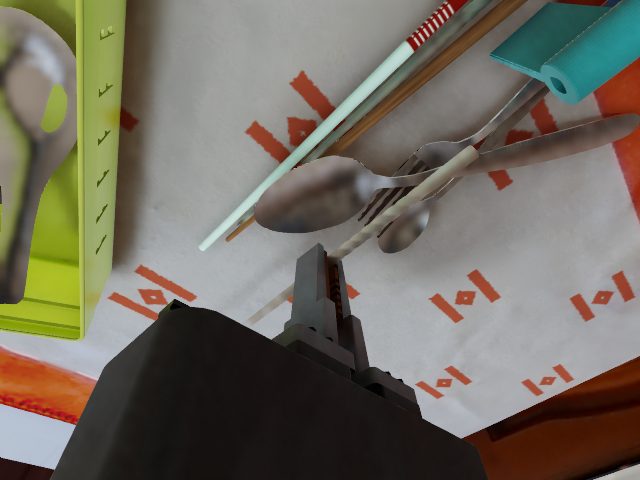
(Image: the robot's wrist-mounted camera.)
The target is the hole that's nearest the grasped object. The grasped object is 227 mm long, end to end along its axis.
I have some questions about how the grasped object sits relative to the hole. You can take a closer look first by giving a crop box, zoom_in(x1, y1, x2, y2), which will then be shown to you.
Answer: zoom_in(420, 40, 630, 250)
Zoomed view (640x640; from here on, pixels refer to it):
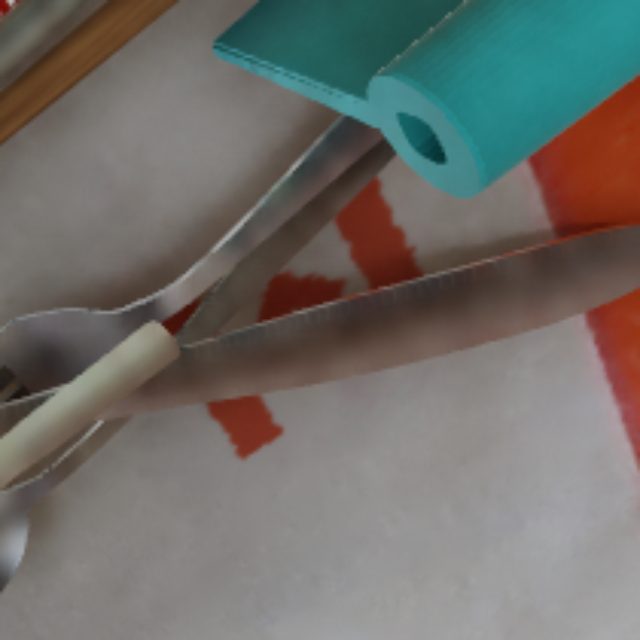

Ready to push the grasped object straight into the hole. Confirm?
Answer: No. Shift the grasped object 4.8 mm closer to the camera. Then slide it straight in.
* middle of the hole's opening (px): (421,138)
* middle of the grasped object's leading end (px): (169,335)
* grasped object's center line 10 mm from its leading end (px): (103,384)
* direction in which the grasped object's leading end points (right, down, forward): [0.72, -0.58, -0.37]
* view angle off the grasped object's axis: 85 deg
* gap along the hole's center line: 33.1 mm
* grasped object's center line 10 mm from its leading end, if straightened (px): (104,385)
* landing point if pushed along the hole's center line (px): (409,147)
